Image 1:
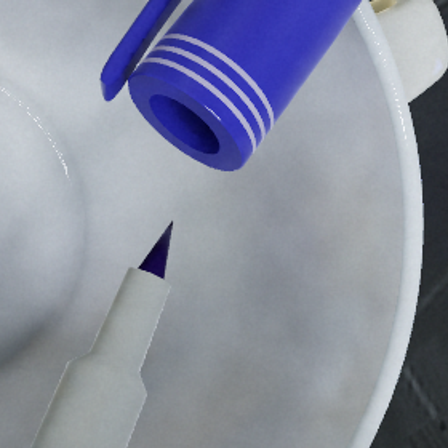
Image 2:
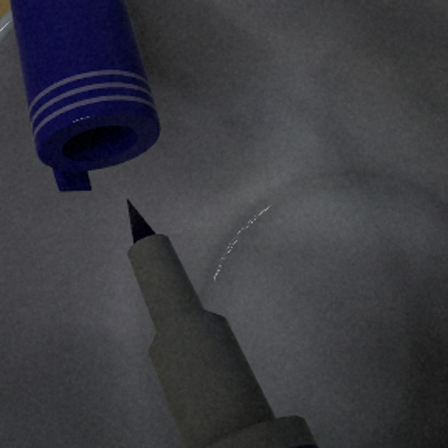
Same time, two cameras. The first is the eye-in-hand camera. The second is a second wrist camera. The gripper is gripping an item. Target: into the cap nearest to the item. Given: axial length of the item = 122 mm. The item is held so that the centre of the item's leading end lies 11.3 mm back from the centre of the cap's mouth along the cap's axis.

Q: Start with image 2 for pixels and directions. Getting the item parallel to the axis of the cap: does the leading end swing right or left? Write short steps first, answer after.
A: Leading end at [126, 197]
30 mm back along its center line: [220, 408]
If it were straight, that would be at [182, 431]
The difference has a component of 39.9 px right
At about 8.81 px/mm, that's 39.9 / 8.81 = 4.5 mm
Its tail end leans asin(4.5 / 30) = 9° that way, so its leading end points left
=> Right
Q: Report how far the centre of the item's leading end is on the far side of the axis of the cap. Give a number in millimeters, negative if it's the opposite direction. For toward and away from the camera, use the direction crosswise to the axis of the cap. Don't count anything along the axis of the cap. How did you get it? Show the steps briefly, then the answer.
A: Image 2: leading end at [126, 197], cap at [100, 144]
Image 1: leading end at [173, 218], cap at [184, 124]
Let g be the gap along the axis, d the offset away from image 2's camera, and s the offset to the right in image 2
s ≈ 1.8 mm
In image 2 it looks 7.5 mm out along the axis: 0.91 g + 0.42 d = 7.5
In image 1 it looks 5.9 mm across the axis (right is positive): -0.73 d + 0.68 s = 5.9
Solving: g = 11.2 mm, d = -6.4 mm
=> -6.4
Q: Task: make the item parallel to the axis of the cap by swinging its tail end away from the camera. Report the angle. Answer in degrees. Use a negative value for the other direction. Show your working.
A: If it were straight, the item would be seen about 69° from end-on
It's seen about 58° from end-on
Its tail end leans 69 - 58 = 11° towards the camera, so its leading end points away from the camera
=> 11
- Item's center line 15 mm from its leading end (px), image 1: [127, 331]
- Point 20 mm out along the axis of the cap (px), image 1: [88, 247]
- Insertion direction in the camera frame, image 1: [0.59, -0.78, 0.21]
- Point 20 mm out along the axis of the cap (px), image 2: [131, 277]
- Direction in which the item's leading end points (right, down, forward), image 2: [-0.36, -0.76, 0.53]
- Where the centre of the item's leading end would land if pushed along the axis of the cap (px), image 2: [108, 121]
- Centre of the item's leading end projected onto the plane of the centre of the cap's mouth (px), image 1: [227, 148]
